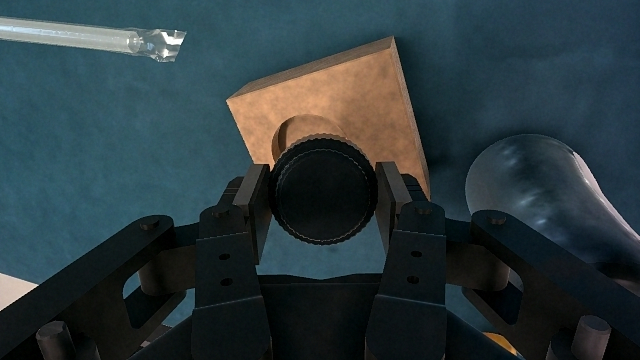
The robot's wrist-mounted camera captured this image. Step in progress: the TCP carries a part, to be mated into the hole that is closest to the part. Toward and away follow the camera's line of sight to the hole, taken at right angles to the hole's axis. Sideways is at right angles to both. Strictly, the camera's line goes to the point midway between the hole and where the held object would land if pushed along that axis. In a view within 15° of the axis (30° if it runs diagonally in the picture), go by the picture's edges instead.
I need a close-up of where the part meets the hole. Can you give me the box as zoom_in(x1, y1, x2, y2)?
zoom_in(230, 70, 460, 300)
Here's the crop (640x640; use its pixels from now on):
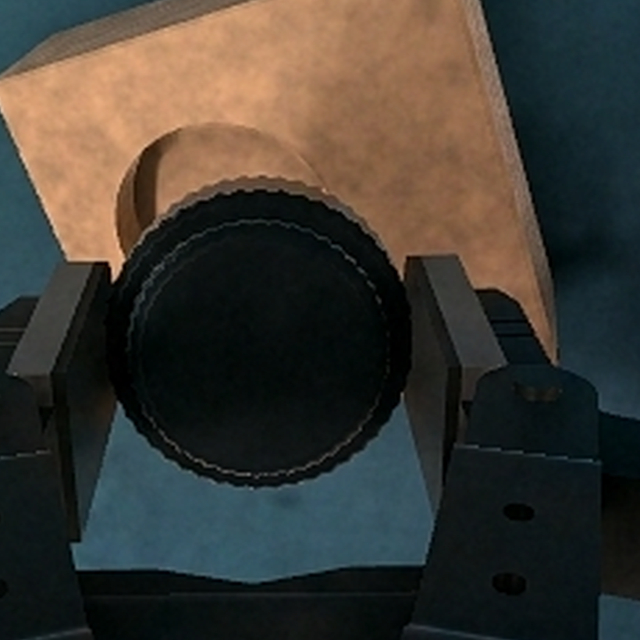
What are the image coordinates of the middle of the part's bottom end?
(259, 317)
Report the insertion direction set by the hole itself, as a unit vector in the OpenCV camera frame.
[0.19, -0.47, 0.86]
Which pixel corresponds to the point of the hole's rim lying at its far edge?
(185, 318)
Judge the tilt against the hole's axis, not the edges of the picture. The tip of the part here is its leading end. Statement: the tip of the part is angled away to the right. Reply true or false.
false
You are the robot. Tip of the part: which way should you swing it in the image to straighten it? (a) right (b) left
a
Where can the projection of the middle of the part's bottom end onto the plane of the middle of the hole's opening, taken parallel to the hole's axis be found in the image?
(310, 188)
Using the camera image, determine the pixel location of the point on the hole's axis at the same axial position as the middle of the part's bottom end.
(154, 364)
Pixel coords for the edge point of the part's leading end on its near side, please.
(317, 185)
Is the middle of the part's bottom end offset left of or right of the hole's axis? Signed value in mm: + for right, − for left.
11.2
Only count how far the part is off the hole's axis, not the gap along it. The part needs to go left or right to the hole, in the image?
Left
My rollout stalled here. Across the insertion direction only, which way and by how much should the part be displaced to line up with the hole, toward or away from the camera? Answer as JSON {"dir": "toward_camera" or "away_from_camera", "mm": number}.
{"dir": "away_from_camera", "mm": 15.3}
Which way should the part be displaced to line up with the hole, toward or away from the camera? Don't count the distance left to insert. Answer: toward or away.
away
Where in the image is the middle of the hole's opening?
(223, 230)
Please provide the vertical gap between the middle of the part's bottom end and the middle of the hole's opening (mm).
49.2 mm
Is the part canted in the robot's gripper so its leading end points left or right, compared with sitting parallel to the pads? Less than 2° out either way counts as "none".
none
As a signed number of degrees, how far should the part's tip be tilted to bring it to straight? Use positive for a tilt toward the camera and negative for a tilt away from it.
+18°
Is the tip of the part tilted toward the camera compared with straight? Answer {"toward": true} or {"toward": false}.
{"toward": false}
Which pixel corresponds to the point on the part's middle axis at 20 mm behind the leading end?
(259, 355)
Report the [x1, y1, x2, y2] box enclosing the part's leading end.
[116, 173, 403, 451]
